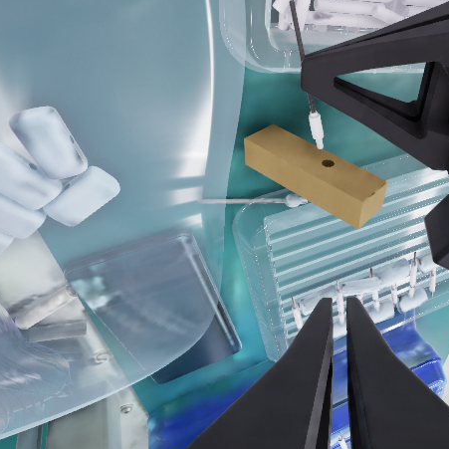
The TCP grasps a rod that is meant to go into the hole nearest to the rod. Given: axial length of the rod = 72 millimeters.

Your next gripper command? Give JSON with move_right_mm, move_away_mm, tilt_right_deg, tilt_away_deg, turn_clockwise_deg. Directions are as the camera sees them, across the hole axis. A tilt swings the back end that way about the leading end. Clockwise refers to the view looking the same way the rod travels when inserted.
{"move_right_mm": 4.7, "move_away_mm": -3.6, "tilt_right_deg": 14, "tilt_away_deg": 0, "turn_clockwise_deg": 0}
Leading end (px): (320, 147)
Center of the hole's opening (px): (328, 163)
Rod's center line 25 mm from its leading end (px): (311, 104)
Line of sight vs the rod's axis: 59 deg
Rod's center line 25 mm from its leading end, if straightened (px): (324, 104)
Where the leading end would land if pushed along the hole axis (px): (319, 158)
